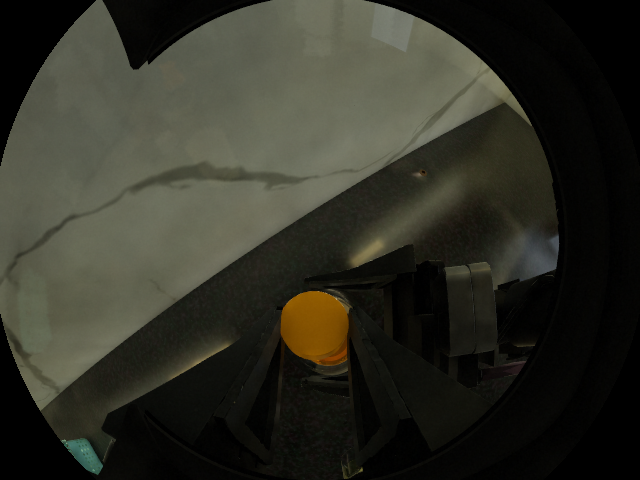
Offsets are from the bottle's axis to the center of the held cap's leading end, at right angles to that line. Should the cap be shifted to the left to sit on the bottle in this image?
No

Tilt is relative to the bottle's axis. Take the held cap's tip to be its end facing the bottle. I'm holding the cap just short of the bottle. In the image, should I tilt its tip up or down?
Up

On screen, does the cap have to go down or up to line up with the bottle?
Down
